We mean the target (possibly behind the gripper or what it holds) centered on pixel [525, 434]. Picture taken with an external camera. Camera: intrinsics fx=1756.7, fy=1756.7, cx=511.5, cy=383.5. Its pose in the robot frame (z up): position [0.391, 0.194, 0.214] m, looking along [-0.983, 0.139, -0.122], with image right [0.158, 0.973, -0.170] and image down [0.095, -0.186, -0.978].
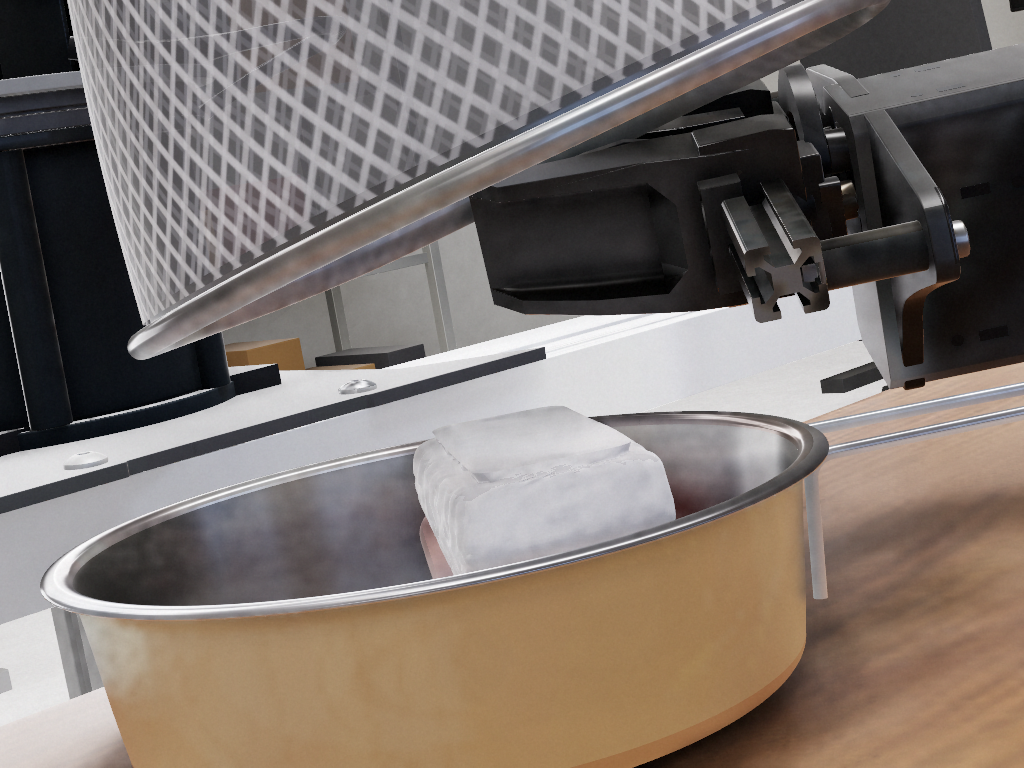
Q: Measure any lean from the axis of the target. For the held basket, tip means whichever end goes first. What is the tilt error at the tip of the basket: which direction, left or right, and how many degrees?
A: Right, 16°
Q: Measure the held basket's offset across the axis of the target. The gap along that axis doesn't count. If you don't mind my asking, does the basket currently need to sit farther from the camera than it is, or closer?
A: closer
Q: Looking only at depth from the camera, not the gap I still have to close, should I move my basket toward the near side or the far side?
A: Toward the near side.
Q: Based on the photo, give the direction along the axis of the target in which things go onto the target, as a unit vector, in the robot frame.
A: [0.00, 0.00, -1.00]
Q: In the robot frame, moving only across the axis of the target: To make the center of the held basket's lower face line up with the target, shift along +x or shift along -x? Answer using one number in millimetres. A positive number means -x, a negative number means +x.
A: -4
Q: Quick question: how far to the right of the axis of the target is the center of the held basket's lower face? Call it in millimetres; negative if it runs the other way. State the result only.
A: 4
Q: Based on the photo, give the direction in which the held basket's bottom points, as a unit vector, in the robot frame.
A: [0.09, 0.26, -0.96]
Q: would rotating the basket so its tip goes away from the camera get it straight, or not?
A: yes
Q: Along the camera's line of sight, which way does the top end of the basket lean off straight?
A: Away from the camera
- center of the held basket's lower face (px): (512, 195)
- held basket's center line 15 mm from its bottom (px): (464, 94)
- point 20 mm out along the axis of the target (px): (500, 290)
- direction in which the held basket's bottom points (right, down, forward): [0.43, 0.90, 0.07]
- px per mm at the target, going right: 7.3
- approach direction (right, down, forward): [0.17, 0.98, 0.12]
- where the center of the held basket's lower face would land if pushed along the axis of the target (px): (551, 424)
